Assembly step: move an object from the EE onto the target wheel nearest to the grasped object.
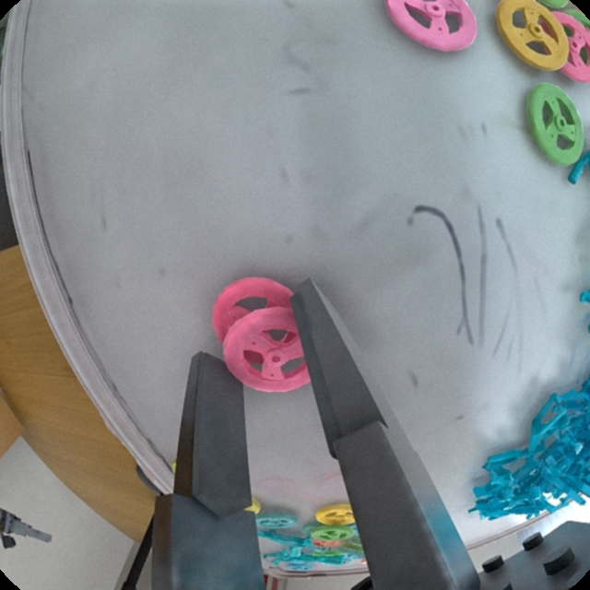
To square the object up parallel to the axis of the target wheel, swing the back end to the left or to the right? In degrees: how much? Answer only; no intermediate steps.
11° left
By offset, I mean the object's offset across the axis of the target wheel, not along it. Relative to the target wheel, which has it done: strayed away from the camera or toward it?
away
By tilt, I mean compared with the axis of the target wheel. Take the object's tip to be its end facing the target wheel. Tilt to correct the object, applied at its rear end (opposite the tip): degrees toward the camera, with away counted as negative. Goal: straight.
3°
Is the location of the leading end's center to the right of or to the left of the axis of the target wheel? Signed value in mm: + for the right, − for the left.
7.5
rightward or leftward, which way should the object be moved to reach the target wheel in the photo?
leftward
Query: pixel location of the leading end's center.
(275, 348)
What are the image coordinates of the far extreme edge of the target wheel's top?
(245, 363)
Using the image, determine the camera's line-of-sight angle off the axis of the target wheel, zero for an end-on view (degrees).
31
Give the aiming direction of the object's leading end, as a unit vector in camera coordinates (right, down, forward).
[-0.08, -0.47, 0.88]
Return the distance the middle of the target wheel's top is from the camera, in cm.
8.7 cm
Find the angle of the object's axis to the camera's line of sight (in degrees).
39
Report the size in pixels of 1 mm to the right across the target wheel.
3.2
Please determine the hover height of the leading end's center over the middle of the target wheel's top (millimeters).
5.0
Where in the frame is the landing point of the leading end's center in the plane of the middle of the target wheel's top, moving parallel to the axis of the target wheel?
(277, 339)
